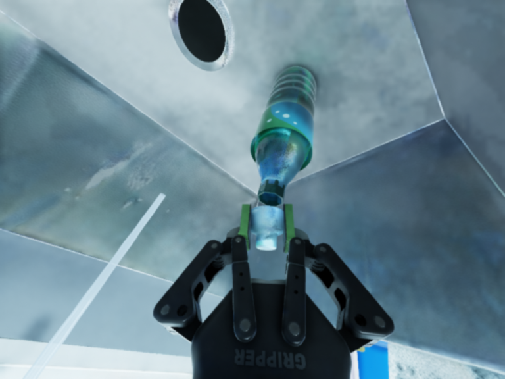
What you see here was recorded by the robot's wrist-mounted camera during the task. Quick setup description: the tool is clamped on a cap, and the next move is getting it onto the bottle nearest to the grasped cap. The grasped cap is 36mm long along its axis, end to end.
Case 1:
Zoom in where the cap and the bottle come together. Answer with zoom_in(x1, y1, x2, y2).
zoom_in(220, 180, 320, 280)
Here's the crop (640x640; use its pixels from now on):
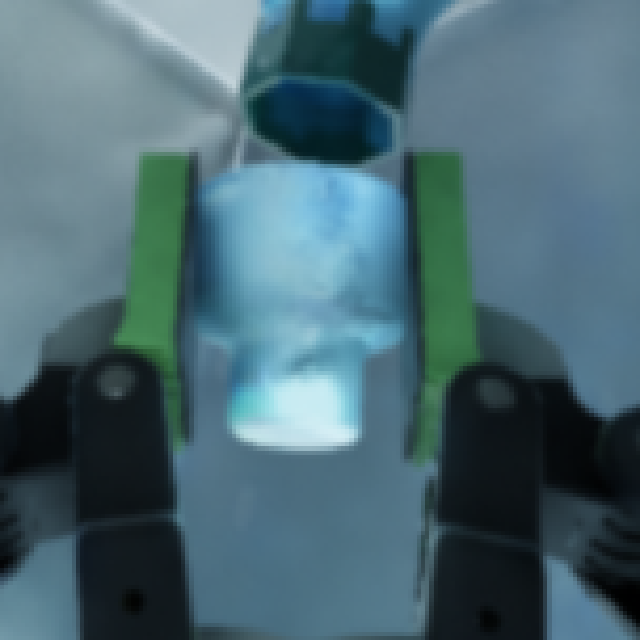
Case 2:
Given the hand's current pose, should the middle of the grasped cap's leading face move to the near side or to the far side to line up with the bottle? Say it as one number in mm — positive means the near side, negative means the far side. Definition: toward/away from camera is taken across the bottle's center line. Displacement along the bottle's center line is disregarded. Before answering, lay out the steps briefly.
Leading end at [299, 204], bottle at [319, 125]
Gap along the axis ≈ 16.3 mm
Pushed straight on, it lands at [317, 119]
Its miss has a component of 5.0 px to the near side
Scale that way ≈ 3.18 px/mm
Offset = 5.0 / 3.18 = 1.6 mm
Final answer: -1.6
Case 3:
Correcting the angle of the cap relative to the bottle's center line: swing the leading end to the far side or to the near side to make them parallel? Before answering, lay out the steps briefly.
If it were straight, the cap would be seen about 62° from end-on
It's seen about 68° from end-on
Its back end leans 68 - 62 = 6° to the far side, so its leading end points to the near side
Final answer: Far side
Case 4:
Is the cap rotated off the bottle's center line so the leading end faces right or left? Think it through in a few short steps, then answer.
Leading end at [299, 204]
30 mm back along its center line: [295, 396]
If it were straight, that would be at [260, 385]
The difference has a component of 36.4 px right
At about 6.97 px/mm, that's 36.4 / 6.97 = 5.2 mm
Its back end leans asin(5.2 / 30) = 10° that way, so its leading end points left
Final answer: Left
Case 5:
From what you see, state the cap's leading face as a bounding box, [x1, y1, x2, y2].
[191, 158, 410, 242]
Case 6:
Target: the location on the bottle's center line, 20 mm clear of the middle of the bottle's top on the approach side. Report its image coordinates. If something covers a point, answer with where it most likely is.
[297, 229]
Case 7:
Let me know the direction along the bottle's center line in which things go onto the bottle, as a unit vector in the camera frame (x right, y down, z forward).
[0.24, -0.80, 0.56]
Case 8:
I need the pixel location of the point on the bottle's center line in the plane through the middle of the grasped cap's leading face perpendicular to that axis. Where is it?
[301, 209]
